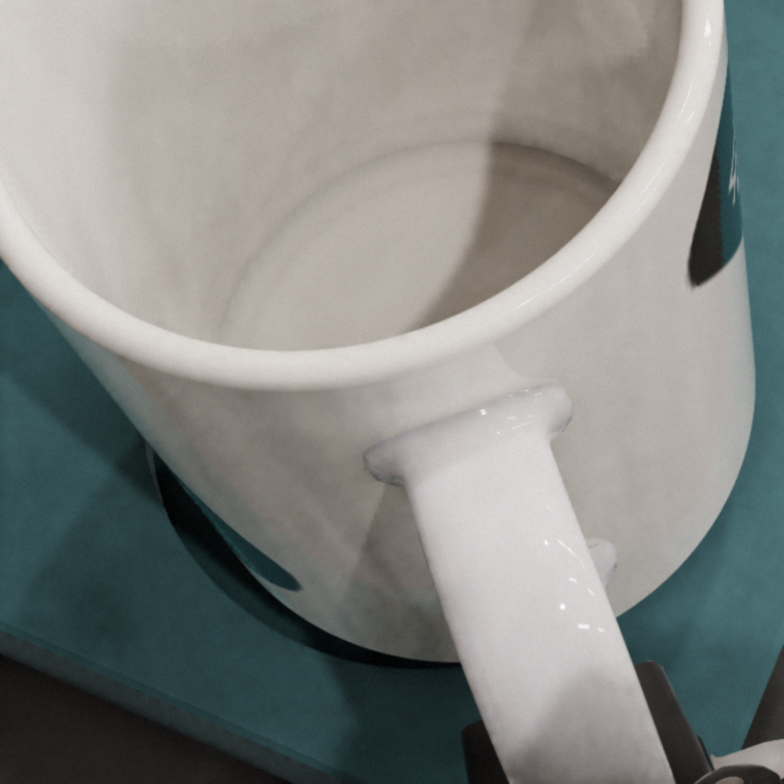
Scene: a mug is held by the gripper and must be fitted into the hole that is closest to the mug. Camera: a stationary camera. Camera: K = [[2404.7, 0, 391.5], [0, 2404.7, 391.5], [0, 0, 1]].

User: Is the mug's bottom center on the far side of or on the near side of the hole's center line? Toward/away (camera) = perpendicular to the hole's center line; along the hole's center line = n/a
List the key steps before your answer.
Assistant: Bottom at (469, 391), hole at (419, 394)
Gap along the axis ≈ 12.7 mm
Pushed straight in, it lands at (469, 416)
Its miss has a component of 24.4 px to the near side
Scale that way ≈ 6.19 px/mm
Offset = 24.4 / 6.19 = 3.9 mm
Final answer: near side
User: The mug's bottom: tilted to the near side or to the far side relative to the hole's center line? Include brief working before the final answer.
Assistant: Bottom at (469, 391)
50 mm back along its center line: (409, 242)
If it were straight, that would be at (468, 273)
The difference has a component of 34.7 px to the far side
At about 7.22 px/mm, that's 34.7 / 7.22 = 4.8 mm
Its back end leans asin(4.8 / 50) = 6° that way, so its bottom points to the near side
Final answer: near side
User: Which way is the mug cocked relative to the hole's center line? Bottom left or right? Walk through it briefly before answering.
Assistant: Bottom at (469, 391)
50 mm back along its center line: (409, 242)
If it were straight, that would be at (468, 273)
The difference has a component of 58.4 px left
At about 7.72 px/mm, that's 58.4 / 7.72 = 7.6 mm
Its back end leans asin(7.6 / 50) = 9° that way, so its bottom points right
Final answer: right
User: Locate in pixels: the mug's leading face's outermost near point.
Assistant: (476, 665)
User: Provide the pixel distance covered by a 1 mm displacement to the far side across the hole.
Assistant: 6.2
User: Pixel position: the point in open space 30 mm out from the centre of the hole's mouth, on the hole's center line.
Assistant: (414, 330)
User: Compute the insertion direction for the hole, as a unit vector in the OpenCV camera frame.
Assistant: [0.03, 0.31, 0.95]
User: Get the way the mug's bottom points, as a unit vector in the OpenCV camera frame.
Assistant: [0.19, 0.39, 0.90]
